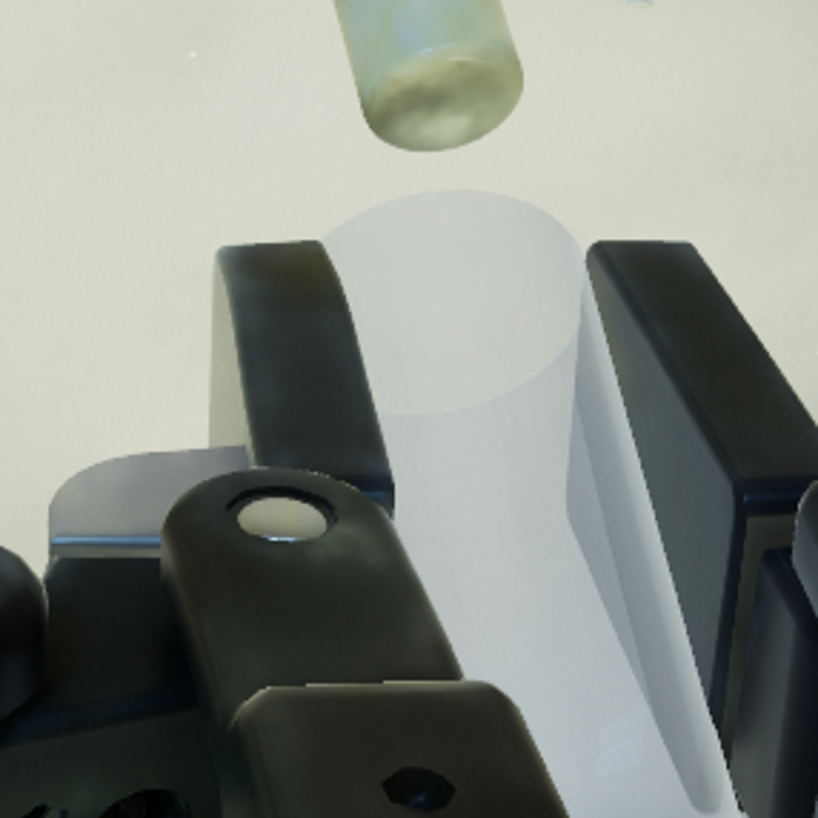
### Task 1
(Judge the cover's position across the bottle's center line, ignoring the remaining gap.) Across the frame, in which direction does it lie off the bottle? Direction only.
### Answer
left

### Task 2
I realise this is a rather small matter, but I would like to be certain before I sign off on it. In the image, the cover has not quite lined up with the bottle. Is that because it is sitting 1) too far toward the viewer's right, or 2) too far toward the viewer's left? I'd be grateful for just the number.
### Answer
2

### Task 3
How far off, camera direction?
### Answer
2 mm too close to the camera.

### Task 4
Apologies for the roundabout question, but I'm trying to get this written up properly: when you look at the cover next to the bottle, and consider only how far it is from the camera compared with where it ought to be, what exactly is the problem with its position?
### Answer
It's too close to the camera

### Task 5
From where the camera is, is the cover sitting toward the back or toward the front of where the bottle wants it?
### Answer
front

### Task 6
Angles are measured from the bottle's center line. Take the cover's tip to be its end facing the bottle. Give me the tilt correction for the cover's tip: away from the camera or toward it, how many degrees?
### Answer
Toward the camera, 11°

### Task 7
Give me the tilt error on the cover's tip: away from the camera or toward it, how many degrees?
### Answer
Away from the camera, 11°
